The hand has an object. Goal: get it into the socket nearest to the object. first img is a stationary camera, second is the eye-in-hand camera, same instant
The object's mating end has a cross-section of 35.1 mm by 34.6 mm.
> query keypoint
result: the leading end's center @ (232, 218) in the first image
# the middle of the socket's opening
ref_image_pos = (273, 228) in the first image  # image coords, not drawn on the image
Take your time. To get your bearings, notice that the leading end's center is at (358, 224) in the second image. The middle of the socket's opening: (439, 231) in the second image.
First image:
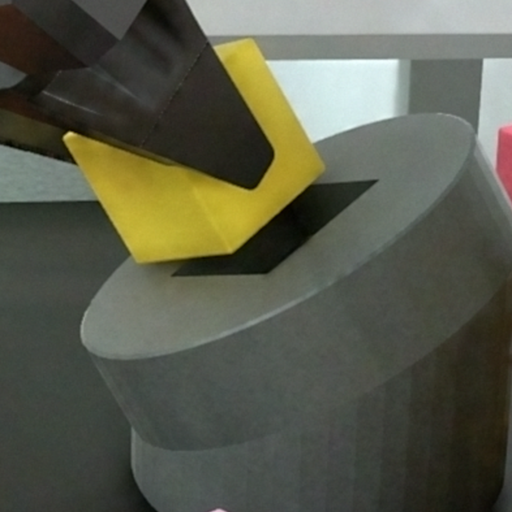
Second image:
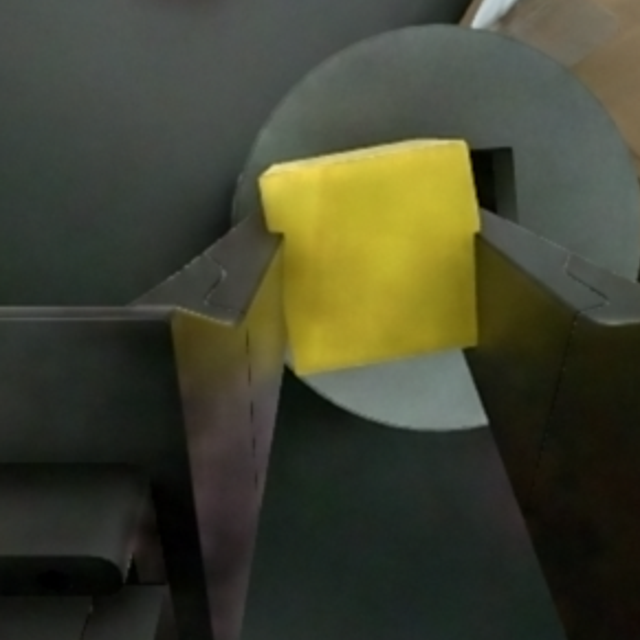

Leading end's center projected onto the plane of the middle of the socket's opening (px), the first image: (234, 222)
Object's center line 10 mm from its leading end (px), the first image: (210, 182)
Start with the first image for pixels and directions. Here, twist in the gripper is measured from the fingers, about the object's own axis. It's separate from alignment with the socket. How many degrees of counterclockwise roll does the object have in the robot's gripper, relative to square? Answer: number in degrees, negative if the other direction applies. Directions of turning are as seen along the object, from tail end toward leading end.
+10
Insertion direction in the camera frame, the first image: [0.47, 0.84, 0.27]
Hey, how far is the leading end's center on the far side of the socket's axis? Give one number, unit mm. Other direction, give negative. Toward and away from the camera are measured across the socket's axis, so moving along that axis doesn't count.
+18.1
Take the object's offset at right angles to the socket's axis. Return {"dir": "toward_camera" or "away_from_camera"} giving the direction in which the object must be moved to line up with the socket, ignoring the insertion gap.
{"dir": "toward_camera"}
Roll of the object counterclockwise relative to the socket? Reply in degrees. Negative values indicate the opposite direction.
+5
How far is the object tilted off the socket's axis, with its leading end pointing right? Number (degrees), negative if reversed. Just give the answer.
+1
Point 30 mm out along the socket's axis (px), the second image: (483, 259)
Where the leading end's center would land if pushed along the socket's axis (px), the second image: (357, 224)
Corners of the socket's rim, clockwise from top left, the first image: (168, 277), (278, 186), (381, 178), (267, 274)
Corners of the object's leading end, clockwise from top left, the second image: (271, 165), (420, 138), (444, 283), (297, 308)
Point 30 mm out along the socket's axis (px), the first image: (208, 112)
